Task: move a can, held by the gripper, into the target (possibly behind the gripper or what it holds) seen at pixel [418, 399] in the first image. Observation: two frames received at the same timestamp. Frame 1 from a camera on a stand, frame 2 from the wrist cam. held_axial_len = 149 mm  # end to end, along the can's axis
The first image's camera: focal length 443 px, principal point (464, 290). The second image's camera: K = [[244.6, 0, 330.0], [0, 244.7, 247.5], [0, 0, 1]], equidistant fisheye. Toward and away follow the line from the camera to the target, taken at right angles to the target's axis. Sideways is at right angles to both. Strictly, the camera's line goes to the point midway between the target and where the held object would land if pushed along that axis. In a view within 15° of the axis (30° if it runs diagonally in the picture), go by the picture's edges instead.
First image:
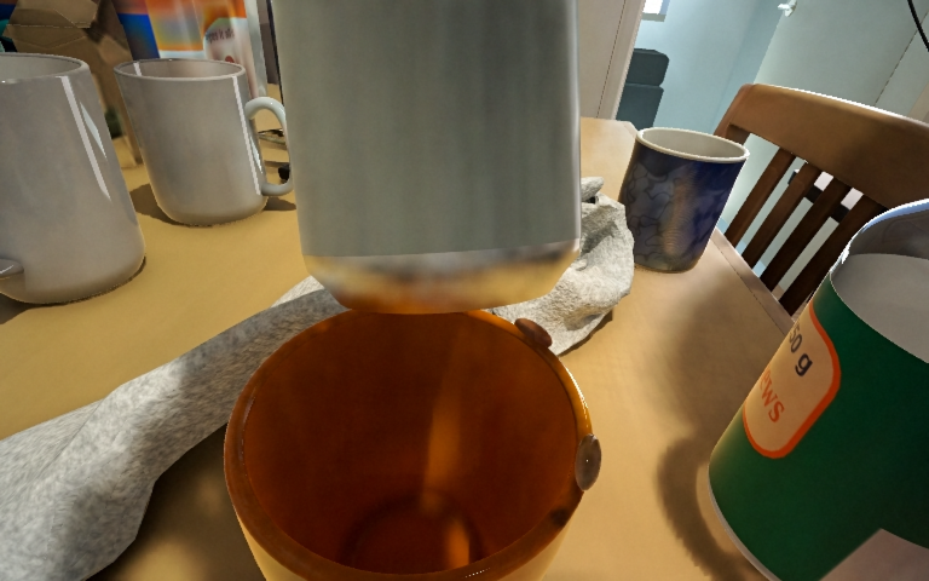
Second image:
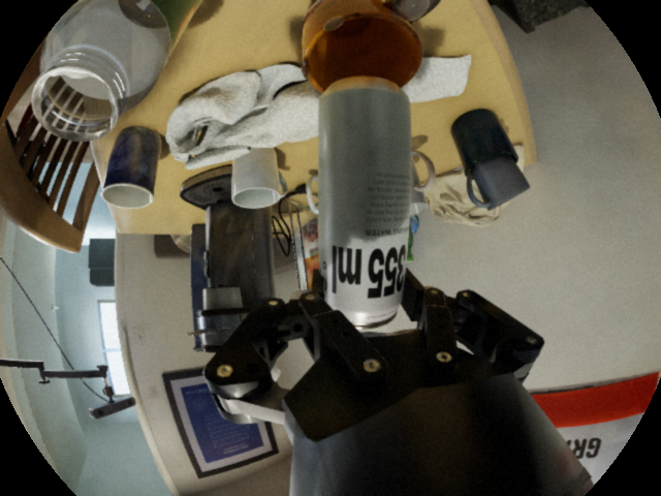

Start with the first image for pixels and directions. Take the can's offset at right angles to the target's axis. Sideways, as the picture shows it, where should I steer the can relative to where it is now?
Further left

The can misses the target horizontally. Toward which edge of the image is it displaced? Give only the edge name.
right

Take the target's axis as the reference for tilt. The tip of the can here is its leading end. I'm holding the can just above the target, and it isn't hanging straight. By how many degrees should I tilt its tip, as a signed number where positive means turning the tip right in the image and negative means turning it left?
-7°

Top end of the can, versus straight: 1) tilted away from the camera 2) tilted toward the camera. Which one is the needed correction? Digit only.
2

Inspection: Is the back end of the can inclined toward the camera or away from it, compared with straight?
The back end is inclined 26° away from the camera.

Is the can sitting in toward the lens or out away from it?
out

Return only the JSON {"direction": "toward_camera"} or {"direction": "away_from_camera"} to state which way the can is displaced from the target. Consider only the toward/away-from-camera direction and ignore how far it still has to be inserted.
{"direction": "away_from_camera"}

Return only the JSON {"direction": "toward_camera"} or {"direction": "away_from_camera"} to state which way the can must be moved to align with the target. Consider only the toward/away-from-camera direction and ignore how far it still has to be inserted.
{"direction": "toward_camera"}
